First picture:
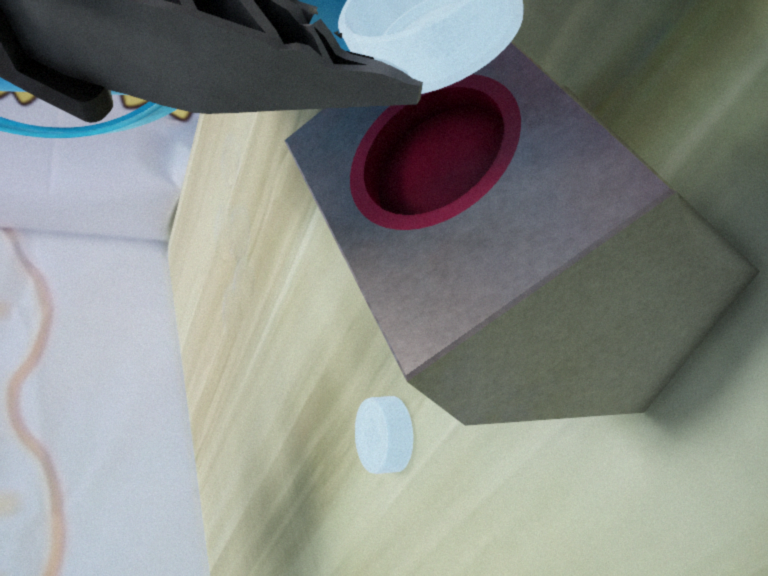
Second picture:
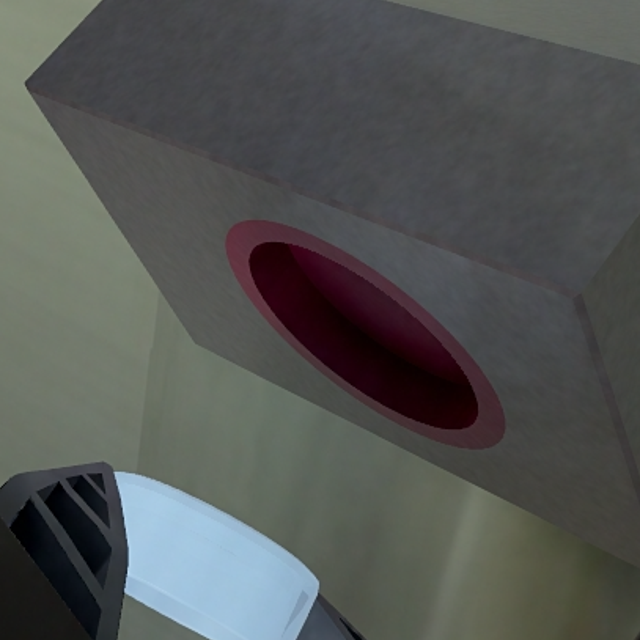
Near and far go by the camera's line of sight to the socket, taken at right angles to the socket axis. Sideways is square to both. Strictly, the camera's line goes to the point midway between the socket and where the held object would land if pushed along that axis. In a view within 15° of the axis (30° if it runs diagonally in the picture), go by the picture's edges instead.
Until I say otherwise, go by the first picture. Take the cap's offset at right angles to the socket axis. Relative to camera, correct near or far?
Far
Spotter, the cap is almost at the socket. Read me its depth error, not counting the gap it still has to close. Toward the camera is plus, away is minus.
+8 mm
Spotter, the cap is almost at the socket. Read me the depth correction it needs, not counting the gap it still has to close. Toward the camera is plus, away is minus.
-8 mm
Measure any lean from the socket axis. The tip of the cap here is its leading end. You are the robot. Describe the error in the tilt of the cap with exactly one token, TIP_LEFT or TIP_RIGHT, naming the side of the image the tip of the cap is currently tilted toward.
TIP_LEFT
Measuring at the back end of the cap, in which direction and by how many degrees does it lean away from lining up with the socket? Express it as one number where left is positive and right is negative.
-7.2°
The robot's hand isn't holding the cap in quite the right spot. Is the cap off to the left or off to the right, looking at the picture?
It's off to the right.
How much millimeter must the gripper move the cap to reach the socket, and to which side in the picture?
14 mm to the left
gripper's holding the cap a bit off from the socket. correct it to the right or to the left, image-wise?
to the left
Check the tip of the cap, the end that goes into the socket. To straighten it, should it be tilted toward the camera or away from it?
Away from it
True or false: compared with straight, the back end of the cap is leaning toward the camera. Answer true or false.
false
